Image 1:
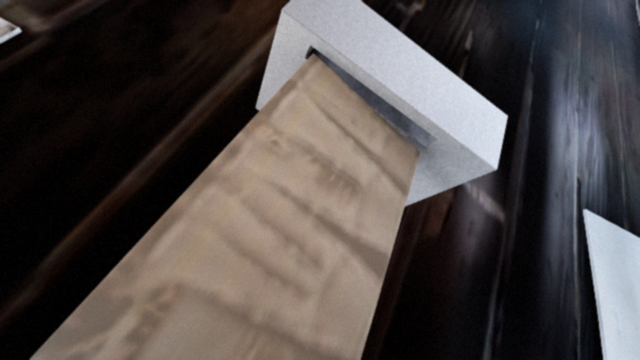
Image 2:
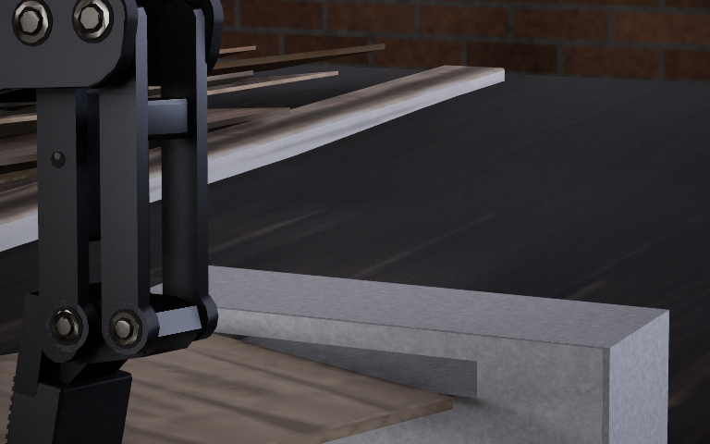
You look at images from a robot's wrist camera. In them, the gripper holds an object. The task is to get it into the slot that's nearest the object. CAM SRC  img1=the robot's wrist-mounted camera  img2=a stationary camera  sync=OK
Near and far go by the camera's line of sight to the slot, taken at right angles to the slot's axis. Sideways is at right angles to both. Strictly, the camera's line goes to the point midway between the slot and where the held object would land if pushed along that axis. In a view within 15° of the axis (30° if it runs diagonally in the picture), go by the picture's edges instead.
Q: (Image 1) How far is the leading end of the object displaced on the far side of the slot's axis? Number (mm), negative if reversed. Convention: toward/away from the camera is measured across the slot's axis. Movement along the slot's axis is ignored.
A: -0.3
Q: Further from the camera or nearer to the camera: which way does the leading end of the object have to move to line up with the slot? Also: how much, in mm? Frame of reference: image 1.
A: Further, 0.3 mm
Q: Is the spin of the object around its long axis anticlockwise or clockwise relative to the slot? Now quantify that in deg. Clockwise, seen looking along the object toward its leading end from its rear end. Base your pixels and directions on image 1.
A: Clockwise, 8°
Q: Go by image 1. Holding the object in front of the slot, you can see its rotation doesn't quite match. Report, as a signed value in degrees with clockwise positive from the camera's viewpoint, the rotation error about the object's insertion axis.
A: +8 degrees
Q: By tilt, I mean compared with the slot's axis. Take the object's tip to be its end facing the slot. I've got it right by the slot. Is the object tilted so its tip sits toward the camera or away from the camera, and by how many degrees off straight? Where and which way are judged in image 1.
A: Tip away from the camera, 8°
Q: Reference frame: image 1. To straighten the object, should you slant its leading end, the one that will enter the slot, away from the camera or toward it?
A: toward
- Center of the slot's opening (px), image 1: (371, 99)
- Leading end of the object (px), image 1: (368, 107)
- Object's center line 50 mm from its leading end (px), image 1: (323, 190)
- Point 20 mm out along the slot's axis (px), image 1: (354, 129)
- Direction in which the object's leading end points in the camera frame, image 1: [0.40, -0.71, 0.59]
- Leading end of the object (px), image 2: (317, 367)
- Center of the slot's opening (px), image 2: (328, 362)
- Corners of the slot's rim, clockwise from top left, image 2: (187, 329), (477, 361), (477, 397), (188, 363)
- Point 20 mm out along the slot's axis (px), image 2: (283, 385)
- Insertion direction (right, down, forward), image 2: [0.45, -0.18, 0.88]
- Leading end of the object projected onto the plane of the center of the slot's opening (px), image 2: (329, 361)
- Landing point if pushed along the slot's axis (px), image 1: (372, 99)
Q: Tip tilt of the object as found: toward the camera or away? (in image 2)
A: As found, the tip is tilted 4° away from the camera.
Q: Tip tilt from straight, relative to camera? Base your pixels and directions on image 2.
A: 4° away from the camera.
